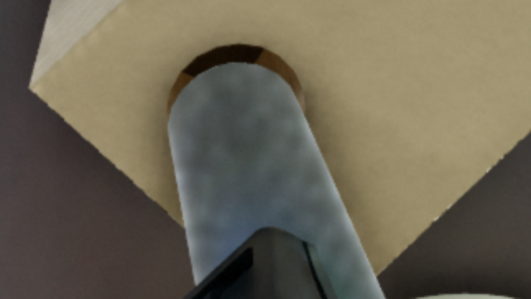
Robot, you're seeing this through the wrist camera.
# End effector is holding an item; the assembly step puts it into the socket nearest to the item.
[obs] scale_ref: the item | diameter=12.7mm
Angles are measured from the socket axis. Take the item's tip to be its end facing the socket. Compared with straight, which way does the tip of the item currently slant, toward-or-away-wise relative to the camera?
Toward the camera
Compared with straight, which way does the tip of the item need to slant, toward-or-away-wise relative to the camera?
Away from the camera
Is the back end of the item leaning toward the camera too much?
No
